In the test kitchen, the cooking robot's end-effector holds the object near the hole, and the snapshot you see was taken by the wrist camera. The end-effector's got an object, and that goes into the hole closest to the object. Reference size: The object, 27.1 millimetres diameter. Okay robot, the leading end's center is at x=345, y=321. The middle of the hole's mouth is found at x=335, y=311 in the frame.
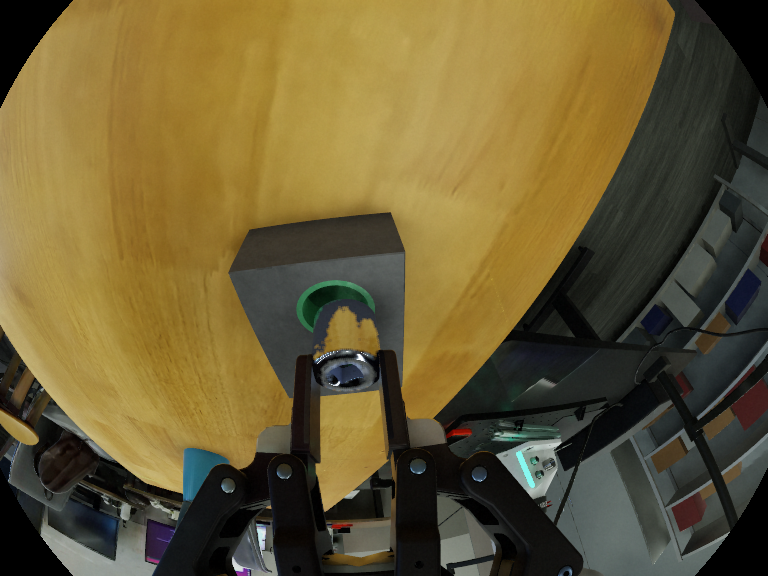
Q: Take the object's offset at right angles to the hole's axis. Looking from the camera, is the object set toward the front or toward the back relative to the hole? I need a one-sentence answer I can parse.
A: It is set toward the front.

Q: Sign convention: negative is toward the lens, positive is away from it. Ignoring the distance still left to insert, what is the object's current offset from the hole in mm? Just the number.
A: -2
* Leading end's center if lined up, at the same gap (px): x=336, y=324
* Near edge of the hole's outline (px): x=334, y=285
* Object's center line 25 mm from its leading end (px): x=346, y=368
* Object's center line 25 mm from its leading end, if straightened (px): x=348, y=368

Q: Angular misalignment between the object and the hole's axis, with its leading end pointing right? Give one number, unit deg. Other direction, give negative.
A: 1.2

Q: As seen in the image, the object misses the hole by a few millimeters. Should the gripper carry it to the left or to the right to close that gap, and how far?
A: To the left, 4 mm

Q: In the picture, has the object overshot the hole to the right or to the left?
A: It has overshot to the right.
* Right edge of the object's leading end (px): x=376, y=321
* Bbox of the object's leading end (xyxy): [314, 298, 376, 342]

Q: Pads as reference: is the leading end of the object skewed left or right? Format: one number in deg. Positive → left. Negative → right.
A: 0.6
